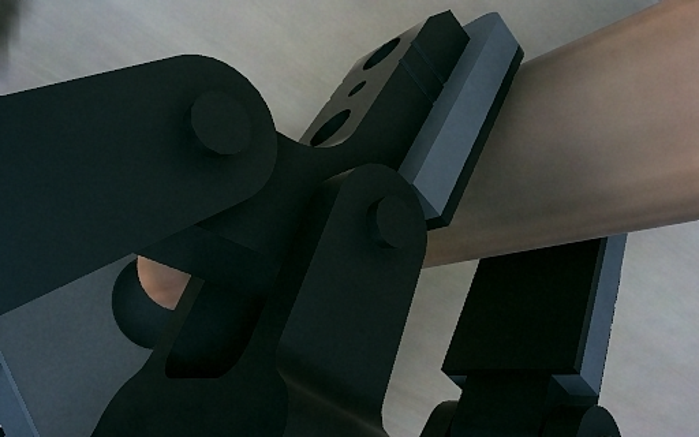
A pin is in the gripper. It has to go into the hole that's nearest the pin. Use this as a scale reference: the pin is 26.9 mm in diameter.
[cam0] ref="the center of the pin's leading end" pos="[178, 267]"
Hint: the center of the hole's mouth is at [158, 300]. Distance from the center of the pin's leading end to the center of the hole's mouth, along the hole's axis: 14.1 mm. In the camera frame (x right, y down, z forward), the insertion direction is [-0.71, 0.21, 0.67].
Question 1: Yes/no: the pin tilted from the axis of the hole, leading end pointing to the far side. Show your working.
If it were straight, the pin would be seen about 31° from end-on
It's seen about 25° from end-on
Its tail end leans 31 - 25 = 6° to the near side, so its leading end points to the far side
Answer: Yes

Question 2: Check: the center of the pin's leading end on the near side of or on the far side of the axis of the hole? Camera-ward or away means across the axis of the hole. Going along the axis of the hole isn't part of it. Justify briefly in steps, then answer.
Leading end at [178, 267], hole at [158, 300]
Gap along the axis ≈ 14.1 mm
Pushed straight in, it lands at [156, 273]
Its miss has a component of 4.4 px to the far side
Scale that way ≈ 2.88 px/mm
Offset = 4.4 / 2.88 = 1.5 mm
Answer: Far side

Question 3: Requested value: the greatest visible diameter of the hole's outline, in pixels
96 px

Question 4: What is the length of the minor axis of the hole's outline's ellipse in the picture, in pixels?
88 px

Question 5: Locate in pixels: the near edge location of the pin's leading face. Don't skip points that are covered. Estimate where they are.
[137, 277]

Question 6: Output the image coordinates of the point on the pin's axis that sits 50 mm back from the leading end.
[265, 240]

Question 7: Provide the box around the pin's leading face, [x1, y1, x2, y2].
[136, 225, 217, 310]

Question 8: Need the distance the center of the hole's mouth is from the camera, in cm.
19.9 cm

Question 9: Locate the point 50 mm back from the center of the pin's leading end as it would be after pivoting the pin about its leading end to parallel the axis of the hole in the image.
[280, 235]

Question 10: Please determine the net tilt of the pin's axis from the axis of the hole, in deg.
6 deg
